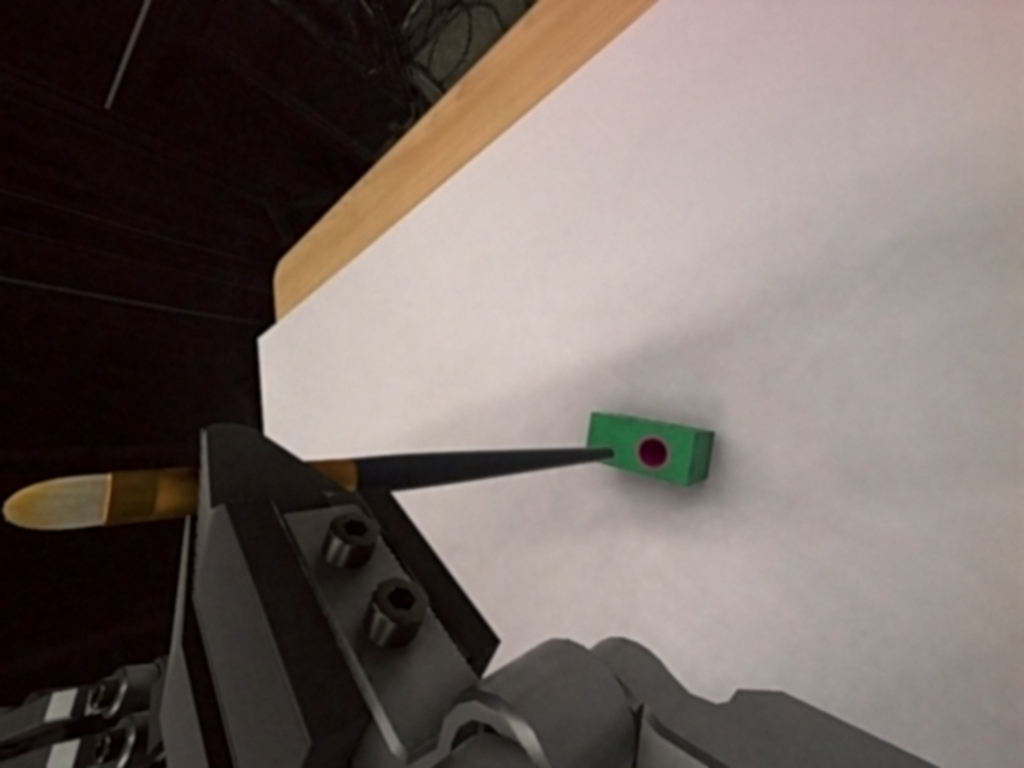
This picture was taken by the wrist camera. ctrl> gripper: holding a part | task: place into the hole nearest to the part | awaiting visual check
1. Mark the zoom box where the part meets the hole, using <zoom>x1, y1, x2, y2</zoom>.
<zoom>550, 400, 680, 530</zoom>
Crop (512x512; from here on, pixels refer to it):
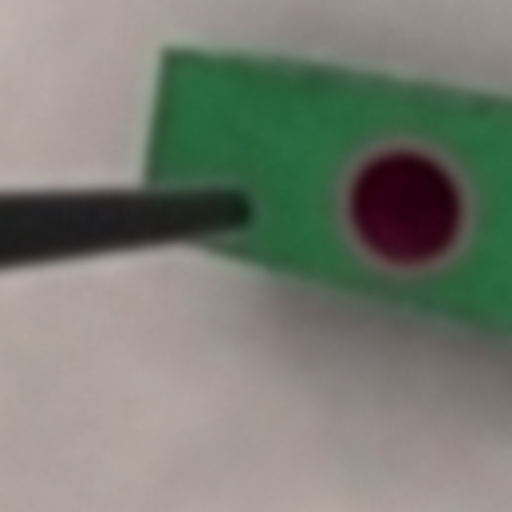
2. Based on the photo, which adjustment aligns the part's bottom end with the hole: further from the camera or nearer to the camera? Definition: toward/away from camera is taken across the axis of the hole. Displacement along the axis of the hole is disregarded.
Nearer
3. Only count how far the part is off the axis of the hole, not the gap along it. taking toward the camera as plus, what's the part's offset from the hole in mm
-8.5 mm
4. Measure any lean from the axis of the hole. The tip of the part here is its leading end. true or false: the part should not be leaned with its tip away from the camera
false
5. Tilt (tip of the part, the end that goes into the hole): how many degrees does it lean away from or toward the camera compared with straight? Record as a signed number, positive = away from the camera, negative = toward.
-3°
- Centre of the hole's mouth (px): (404, 207)
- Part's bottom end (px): (233, 209)
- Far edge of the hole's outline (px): (351, 213)
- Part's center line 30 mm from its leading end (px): (64, 225)
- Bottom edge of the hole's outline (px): (413, 262)
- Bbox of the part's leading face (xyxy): [209, 182, 258, 237]
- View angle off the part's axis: 28°
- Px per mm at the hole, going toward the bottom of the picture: 9.6
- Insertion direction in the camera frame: [0.60, 0.08, 0.79]
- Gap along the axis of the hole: 0.0237 m
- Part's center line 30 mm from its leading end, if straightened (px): (83, 225)
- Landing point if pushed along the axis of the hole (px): (325, 199)
